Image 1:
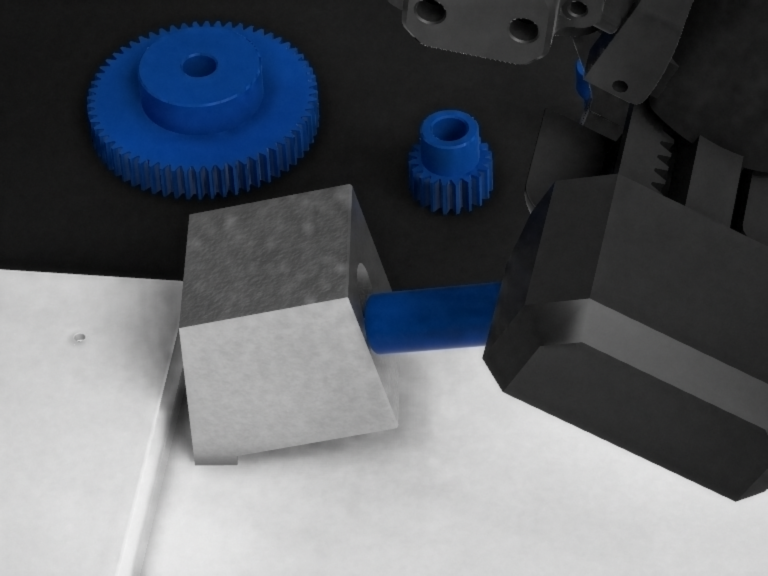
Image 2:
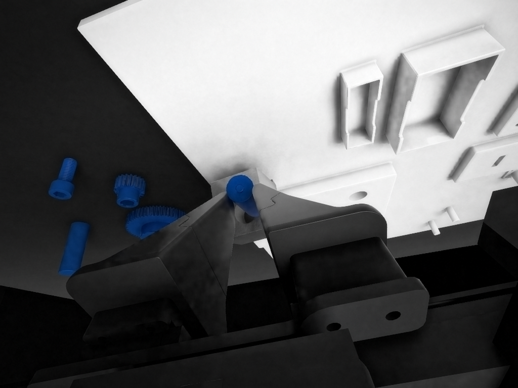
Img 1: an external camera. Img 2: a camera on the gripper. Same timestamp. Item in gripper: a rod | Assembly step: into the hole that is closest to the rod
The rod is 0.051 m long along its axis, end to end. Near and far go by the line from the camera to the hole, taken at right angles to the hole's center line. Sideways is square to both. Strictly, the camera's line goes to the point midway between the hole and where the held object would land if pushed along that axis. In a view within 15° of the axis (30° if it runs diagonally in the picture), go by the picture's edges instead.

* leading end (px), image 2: (254, 206)
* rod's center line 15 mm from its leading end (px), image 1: (433, 319)
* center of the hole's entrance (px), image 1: (367, 299)
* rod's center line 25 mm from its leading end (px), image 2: (248, 198)
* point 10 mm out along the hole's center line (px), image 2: (239, 208)
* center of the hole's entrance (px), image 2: (245, 211)
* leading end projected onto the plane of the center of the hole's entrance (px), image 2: (255, 206)
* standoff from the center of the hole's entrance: 1.6 mm
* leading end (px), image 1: (374, 324)

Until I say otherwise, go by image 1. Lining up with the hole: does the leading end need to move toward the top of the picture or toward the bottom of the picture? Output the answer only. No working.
up

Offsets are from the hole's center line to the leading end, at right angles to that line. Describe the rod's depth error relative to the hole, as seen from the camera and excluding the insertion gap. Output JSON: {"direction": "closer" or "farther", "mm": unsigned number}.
{"direction": "closer", "mm": 5.1}

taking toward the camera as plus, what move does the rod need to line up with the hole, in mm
-5.1 mm

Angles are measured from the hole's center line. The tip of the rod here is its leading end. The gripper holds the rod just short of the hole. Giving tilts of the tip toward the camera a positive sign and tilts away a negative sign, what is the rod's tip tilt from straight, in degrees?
-11°

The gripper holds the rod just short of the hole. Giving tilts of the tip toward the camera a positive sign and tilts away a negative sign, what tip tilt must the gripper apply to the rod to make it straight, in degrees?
+11°
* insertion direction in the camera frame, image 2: [0.34, 0.24, 0.91]
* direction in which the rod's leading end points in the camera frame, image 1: [-0.92, 0.08, 0.38]
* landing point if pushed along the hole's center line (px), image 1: (367, 325)

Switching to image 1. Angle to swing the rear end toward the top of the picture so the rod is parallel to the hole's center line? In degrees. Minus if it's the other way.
+5

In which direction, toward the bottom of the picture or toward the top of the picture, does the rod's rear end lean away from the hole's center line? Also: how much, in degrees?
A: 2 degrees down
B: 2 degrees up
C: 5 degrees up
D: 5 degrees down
D
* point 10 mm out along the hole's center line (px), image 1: (408, 291)
